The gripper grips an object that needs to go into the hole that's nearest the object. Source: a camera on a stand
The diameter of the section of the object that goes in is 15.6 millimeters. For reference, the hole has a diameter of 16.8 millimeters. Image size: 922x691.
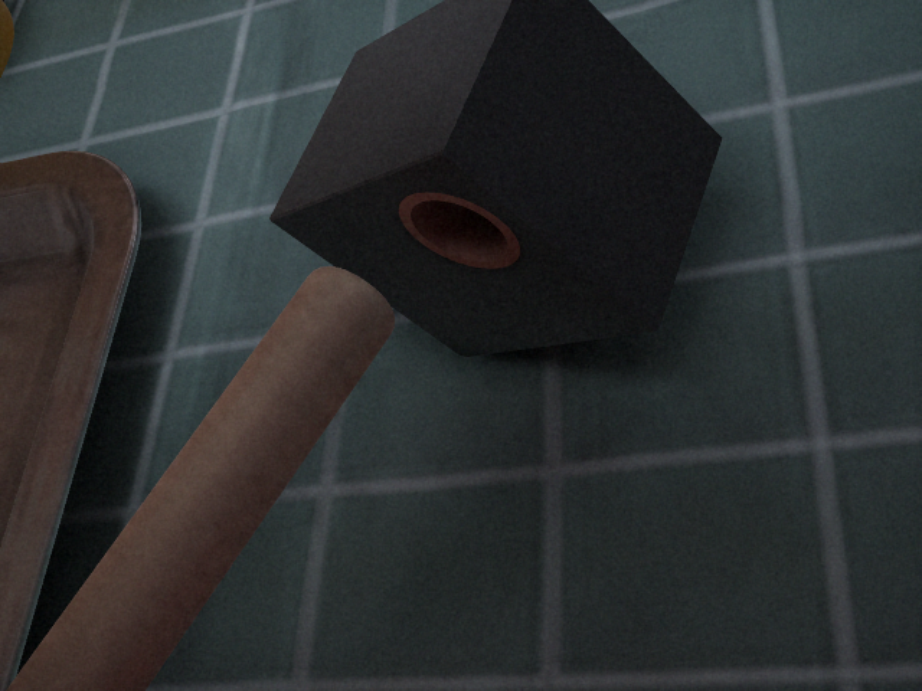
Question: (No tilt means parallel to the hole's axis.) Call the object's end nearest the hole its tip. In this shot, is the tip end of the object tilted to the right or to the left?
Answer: It's tilted to the right.
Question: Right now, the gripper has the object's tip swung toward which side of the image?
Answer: Right
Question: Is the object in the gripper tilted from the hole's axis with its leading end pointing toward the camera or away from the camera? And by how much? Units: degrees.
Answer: toward, 7.1 degrees
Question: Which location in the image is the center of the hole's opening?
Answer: [458, 232]
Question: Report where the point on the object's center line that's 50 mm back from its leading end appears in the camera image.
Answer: [167, 563]
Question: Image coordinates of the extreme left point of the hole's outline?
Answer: [411, 210]
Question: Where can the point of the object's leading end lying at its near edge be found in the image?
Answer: [364, 275]
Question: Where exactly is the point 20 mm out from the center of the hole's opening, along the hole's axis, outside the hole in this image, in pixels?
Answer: [413, 337]
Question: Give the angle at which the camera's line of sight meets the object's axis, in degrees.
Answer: 74.9 degrees
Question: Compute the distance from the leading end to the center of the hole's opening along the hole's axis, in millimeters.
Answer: 16 mm
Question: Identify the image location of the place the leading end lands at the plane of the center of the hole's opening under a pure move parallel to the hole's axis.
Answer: [399, 207]
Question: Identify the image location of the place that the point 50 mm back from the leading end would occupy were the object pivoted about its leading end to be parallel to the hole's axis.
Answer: [220, 590]
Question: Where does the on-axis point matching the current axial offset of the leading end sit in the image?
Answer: [423, 313]
